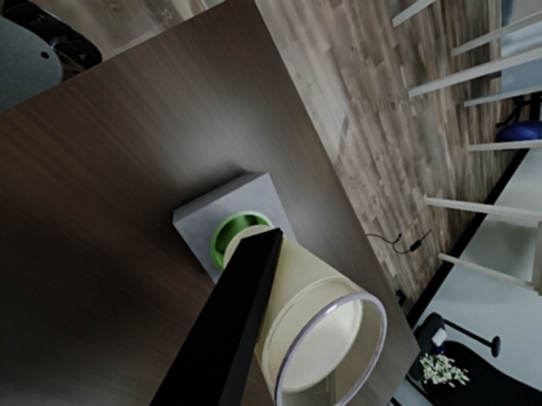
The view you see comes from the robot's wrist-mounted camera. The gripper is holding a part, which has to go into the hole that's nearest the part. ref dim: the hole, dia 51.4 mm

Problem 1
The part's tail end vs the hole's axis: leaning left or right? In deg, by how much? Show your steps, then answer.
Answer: Leading end at [256, 255]
50 mm back along its center line: [290, 298]
If it were straight, that would be at [292, 296]
The difference has a component of 2.0 px left
At about 1.75 px/mm, that's 2.0 / 1.75 = 1.1 mm
Its tail end leans asin(1.1 / 50) = 1° that way, so its leading end points right
So: 1° left
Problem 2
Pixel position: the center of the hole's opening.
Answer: [246, 244]
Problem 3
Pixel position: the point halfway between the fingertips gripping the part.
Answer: [289, 269]
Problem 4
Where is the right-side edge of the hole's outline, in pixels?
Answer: [273, 238]
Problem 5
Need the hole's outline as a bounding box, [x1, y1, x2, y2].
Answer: [214, 214, 273, 272]
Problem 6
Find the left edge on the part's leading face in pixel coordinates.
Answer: [223, 262]
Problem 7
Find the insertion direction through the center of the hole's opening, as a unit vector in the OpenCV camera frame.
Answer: [-0.45, -0.17, 0.88]
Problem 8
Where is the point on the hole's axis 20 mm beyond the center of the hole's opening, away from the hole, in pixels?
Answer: [254, 254]
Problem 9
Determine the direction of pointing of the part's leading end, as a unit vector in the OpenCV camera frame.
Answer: [-0.43, -0.19, 0.89]
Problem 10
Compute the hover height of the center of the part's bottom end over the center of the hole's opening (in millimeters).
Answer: 19.0
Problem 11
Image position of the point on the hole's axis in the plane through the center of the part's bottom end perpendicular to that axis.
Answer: [254, 253]
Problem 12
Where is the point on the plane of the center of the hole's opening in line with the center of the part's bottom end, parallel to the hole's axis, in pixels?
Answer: [247, 245]
